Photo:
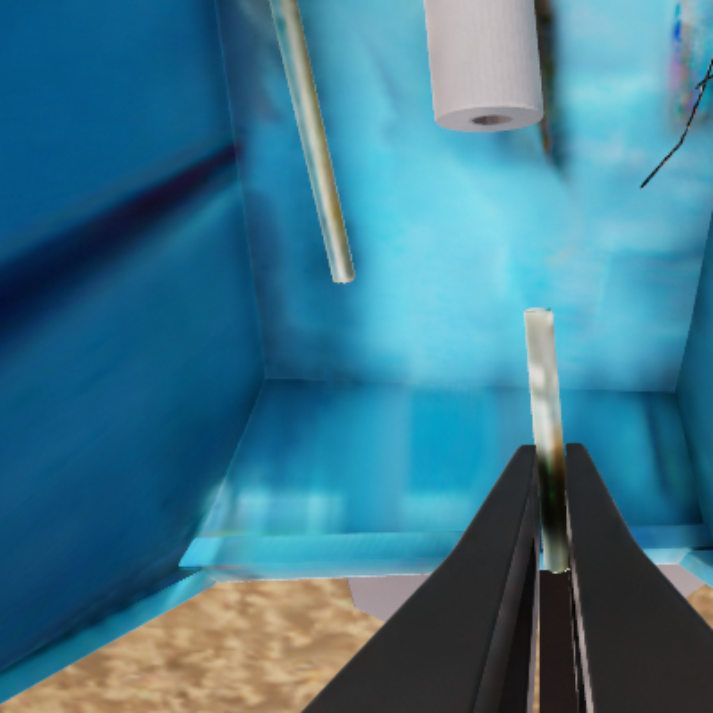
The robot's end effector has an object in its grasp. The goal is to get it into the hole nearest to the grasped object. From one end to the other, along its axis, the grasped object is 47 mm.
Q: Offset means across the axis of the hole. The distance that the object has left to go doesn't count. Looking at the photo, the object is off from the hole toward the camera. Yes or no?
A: No
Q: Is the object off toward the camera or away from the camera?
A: away from the camera
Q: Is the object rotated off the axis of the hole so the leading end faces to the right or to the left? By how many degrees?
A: Right, 0.4°
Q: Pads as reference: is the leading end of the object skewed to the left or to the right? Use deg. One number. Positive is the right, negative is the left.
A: -2.8
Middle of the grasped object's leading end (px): (538, 308)
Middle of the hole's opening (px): (490, 120)
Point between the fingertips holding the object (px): (552, 470)
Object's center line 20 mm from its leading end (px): (546, 418)
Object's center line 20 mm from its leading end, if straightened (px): (547, 417)
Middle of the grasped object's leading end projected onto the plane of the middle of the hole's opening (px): (521, 125)
